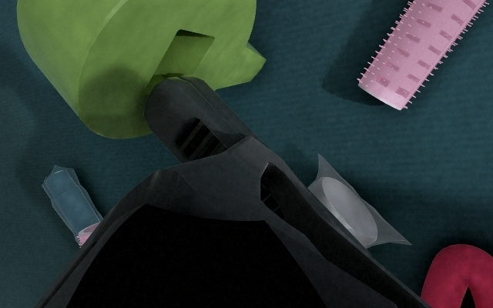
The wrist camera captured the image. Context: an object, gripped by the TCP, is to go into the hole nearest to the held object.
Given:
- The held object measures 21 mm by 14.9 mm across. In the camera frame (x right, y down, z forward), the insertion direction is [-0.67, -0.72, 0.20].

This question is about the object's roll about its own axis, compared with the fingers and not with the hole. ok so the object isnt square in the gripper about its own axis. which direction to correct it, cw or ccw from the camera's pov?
cw
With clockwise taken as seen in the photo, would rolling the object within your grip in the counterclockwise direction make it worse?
Yes
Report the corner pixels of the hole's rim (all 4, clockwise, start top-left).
[178, 28], [215, 37], [180, 93], [141, 95]
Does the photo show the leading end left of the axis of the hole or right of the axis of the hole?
Left
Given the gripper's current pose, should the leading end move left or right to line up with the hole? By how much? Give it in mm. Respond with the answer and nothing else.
10 mm right
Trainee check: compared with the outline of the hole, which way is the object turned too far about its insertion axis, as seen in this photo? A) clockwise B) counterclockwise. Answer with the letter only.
B
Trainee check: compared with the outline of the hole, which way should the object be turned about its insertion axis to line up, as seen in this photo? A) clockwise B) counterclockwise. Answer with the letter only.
A
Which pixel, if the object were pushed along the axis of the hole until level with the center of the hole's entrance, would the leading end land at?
[157, 84]
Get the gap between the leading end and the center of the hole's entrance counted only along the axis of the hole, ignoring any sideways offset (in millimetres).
3
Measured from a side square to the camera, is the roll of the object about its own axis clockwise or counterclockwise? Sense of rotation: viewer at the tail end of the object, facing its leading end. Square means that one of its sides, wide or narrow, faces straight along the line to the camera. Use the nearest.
Counterclockwise
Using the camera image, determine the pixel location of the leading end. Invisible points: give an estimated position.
[163, 90]
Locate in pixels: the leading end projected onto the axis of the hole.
[185, 71]
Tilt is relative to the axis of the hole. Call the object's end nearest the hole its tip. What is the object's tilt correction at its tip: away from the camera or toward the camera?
The tip needs 6° away from the camera.
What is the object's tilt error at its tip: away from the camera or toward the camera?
The tip is off by 6° toward the camera.
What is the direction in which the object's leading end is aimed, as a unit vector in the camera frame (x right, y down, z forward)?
[-0.69, -0.72, 0.10]
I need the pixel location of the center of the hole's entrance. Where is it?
[179, 65]
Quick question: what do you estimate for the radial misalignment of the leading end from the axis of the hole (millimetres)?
10
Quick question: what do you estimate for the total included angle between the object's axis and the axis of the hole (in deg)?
6
